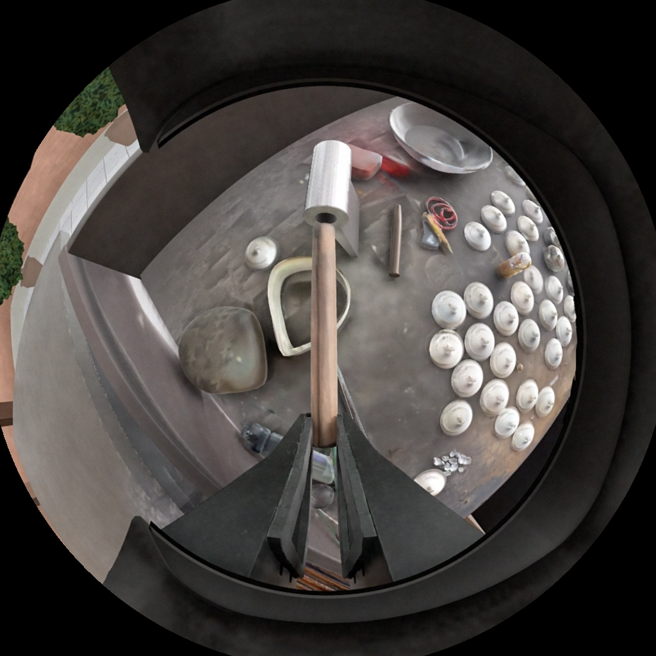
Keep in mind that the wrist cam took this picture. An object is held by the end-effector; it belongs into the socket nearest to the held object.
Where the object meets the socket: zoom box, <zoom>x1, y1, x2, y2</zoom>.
<zoom>260, 170, 410, 320</zoom>
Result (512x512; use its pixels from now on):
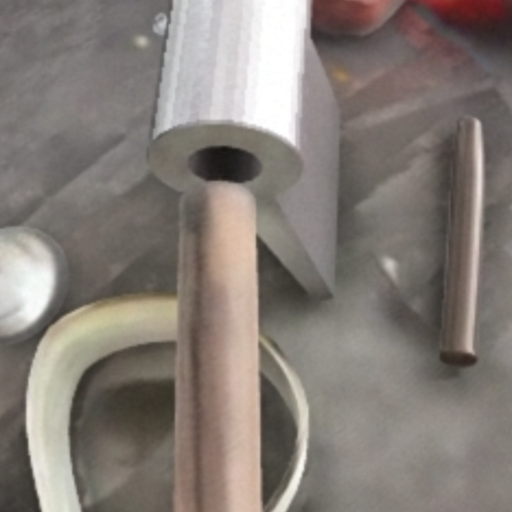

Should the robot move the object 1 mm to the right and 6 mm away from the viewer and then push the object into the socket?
No. Tilt the object's rear end 4.2° to the left and 7.8° away from the viewer, pivoting on its leading end. Then make that move, and slide it straight in.
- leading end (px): [217, 202]
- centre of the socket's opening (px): [224, 165]
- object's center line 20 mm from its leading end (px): [217, 319]
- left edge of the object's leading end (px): [179, 201]
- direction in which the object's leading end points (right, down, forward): [-0.01, -0.98, 0.21]
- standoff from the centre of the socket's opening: 10 mm
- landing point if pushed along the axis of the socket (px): [222, 147]
